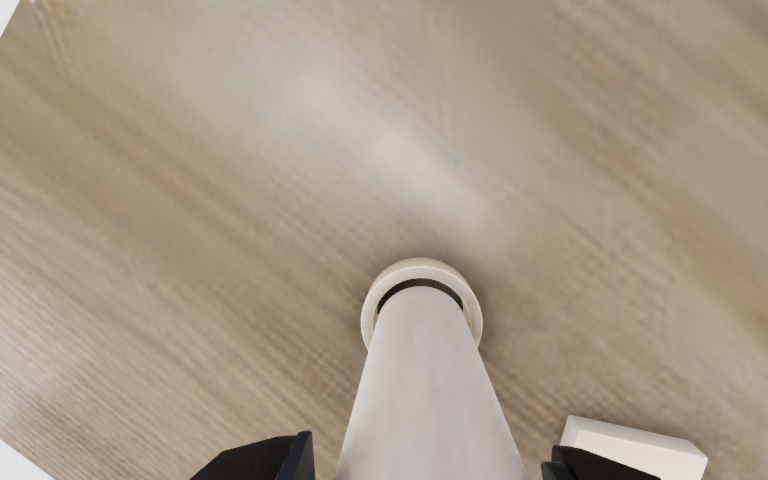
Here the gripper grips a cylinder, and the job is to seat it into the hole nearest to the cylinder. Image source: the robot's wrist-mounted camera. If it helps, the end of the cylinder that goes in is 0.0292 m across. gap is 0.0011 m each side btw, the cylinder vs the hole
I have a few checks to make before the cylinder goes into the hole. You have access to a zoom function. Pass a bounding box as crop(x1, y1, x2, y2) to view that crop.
crop(170, 120, 530, 480)
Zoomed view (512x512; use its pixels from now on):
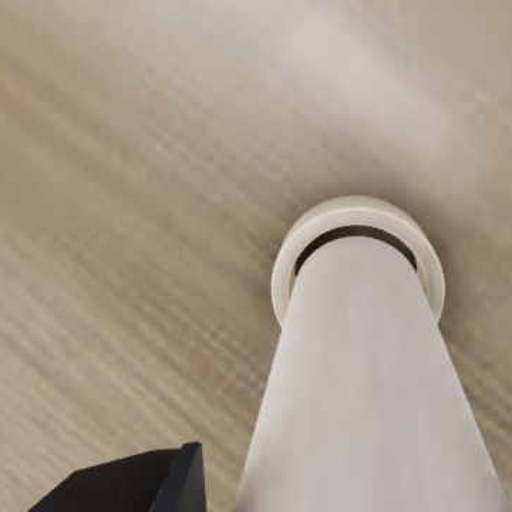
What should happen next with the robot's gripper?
It's lined up and straight, so push it straight in.
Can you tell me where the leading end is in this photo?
(356, 297)
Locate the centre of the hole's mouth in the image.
(357, 293)
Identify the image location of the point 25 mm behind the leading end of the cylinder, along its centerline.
(360, 352)
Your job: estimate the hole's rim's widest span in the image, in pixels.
141
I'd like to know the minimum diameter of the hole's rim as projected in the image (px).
133
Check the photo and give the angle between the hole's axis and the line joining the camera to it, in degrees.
22
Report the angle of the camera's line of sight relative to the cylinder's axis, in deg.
22
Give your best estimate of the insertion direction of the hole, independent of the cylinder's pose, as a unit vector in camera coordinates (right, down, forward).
[0.07, -0.14, 0.99]
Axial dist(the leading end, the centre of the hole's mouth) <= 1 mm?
No
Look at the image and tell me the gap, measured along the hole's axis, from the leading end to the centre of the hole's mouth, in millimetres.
3
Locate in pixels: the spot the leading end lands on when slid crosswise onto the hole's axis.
(357, 297)
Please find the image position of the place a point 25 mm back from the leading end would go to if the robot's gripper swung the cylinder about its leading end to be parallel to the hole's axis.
(361, 351)
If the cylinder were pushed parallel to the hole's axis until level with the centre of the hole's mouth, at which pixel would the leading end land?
(356, 292)
